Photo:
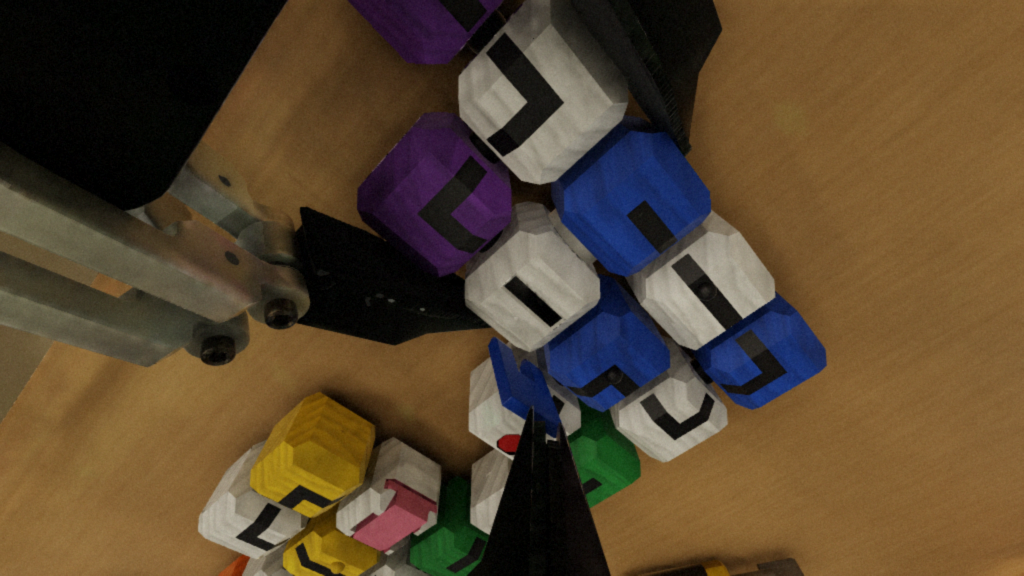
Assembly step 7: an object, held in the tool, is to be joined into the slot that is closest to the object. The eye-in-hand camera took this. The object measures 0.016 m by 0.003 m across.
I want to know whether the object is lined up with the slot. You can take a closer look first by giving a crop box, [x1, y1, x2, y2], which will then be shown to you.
[390, 220, 630, 460]
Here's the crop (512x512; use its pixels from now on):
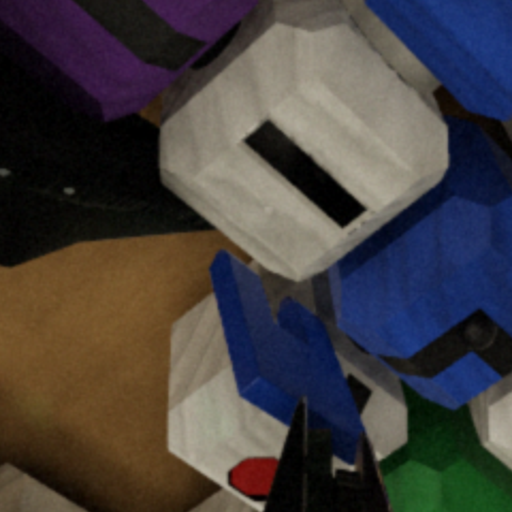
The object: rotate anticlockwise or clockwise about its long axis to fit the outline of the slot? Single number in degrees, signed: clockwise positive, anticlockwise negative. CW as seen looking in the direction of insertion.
+1
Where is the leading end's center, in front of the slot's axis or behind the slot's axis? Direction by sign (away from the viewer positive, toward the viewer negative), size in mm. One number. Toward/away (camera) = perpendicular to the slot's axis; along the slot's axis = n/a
+9.7
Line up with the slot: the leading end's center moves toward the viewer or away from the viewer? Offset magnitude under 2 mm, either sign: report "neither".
toward
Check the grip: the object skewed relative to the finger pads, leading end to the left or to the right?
left
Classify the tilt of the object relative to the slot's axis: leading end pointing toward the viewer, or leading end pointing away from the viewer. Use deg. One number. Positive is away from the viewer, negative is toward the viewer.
0
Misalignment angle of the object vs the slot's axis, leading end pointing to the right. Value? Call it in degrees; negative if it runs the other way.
-8
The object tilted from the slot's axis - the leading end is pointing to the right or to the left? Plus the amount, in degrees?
left, 8°
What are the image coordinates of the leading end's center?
[263, 282]
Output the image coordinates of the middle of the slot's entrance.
[307, 178]
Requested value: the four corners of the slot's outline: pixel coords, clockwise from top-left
[243, 143], [268, 121], [367, 211], [342, 231]
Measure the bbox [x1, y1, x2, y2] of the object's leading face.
[209, 241, 313, 320]
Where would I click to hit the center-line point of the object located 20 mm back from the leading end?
[302, 407]
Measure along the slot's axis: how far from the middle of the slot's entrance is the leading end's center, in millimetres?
5.4 mm
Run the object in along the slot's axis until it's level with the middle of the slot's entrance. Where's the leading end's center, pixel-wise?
[260, 253]
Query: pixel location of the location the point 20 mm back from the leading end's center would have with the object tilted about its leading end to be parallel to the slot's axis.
[274, 413]
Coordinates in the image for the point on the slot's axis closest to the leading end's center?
[311, 204]
